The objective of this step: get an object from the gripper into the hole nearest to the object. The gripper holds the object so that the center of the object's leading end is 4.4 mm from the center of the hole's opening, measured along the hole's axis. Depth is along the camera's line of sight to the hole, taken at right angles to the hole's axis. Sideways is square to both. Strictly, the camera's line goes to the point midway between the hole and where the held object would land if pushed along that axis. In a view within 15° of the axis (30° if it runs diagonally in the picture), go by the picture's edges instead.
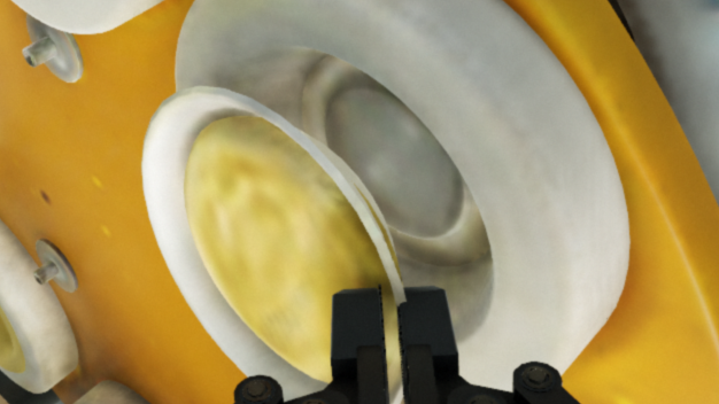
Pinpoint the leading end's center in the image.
[311, 228]
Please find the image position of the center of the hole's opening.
[346, 204]
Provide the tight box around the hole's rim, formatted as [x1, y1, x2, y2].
[227, 48, 491, 349]
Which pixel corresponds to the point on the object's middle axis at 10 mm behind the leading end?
[277, 251]
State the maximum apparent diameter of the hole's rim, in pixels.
354
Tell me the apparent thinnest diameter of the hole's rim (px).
190
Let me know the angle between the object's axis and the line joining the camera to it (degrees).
56
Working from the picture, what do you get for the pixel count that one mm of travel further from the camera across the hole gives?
2.7
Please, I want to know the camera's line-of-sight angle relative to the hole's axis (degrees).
57
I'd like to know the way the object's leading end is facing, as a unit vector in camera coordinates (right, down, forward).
[0.70, -0.39, 0.60]
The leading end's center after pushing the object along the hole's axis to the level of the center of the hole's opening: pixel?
[325, 217]
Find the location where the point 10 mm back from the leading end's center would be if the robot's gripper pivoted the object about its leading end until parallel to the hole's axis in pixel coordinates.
[277, 254]
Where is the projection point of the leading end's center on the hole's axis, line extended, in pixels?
[331, 215]
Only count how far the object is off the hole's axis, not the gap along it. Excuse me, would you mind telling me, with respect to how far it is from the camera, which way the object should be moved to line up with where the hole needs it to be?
Nearer the camera
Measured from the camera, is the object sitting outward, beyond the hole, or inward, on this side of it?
Outward
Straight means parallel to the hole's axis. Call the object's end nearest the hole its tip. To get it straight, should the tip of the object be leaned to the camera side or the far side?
Lean it 4° to the camera side.
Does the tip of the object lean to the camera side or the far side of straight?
It leans to the far side, by 4°.
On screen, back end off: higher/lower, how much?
Higher, 3°
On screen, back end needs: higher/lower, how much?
Lower, 3°
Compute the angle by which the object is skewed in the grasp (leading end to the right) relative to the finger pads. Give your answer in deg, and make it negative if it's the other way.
43
